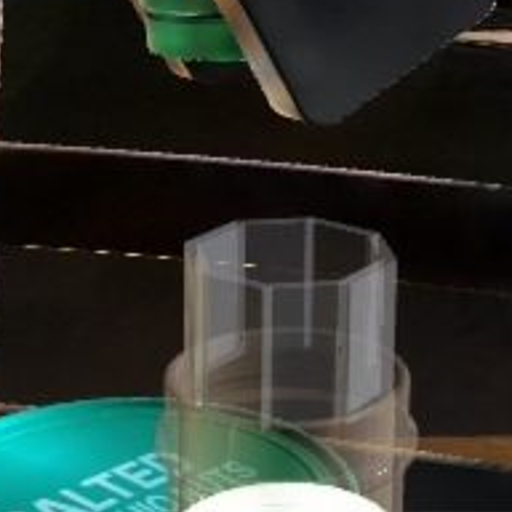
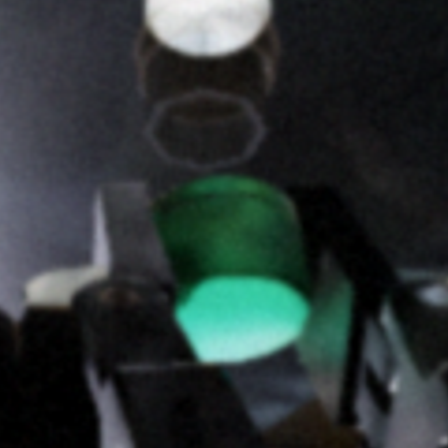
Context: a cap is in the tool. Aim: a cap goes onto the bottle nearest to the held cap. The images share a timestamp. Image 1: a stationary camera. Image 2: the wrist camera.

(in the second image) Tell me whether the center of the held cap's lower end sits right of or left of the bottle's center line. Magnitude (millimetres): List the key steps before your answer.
Leading end at (215, 227), bottle at (203, 131)
Gap along the axis ≈ 20.4 mm
Pushed straight on, it lands at (216, 131)
Its miss has a component of 12.8 px right
Scale that way ≈ 5.98 px/mm
Offset = 12.8 / 5.98 = 2.1 mm
Answer: right, 2.1 mm
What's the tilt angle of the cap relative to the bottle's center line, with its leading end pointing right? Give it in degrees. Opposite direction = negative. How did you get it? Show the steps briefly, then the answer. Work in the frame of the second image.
Leading end at (215, 227)
10 mm back along its center line: (223, 279)
If it were straight, that would be at (215, 279)
The difference has a component of 7.8 px right
At about 6.66 px/mm, that's 7.8 / 6.66 = 1.2 mm
Its back end leans asin(1.2 / 10) = 7° that way, so its leading end points left
Answer: -7
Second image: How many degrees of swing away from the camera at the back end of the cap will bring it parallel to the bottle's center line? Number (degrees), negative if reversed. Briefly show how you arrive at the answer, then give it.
If it were straight, the cap would be seen about 53° from end-on
It's seen about 53° from end-on
Its back end leans 53 - 53 = 0°
Answer: 0
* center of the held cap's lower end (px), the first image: (281, 40)
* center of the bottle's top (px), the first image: (290, 251)
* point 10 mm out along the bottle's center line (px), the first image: (292, 152)
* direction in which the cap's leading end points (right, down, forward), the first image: [0.05, 0.99, 0.14]
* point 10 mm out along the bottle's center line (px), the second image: (202, 177)
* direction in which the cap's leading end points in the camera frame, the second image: [0.00, -0.78, 0.62]
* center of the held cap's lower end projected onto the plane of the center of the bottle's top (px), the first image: (279, 245)
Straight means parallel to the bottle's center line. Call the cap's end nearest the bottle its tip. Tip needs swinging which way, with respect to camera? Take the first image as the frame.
Away from the camera.
